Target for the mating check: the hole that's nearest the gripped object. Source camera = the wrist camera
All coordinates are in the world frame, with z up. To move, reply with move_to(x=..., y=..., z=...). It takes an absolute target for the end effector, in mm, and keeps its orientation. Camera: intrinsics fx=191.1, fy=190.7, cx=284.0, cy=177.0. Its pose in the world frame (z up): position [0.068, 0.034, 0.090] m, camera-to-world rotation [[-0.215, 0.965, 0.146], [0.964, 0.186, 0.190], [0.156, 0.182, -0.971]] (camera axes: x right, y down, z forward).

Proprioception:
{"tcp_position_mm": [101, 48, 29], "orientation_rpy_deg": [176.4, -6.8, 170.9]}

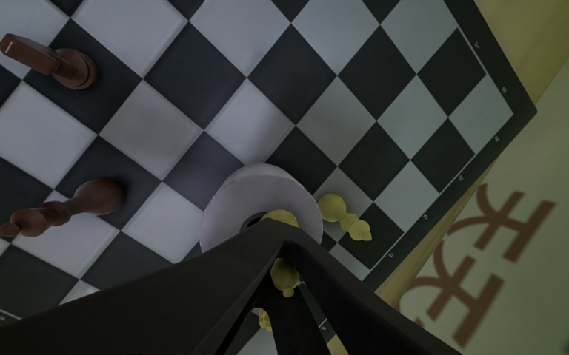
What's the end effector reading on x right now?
101 mm
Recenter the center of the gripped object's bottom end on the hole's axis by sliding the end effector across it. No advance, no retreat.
move_to(x=106, y=44, z=29)
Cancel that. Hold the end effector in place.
move_to(x=101, y=48, z=29)
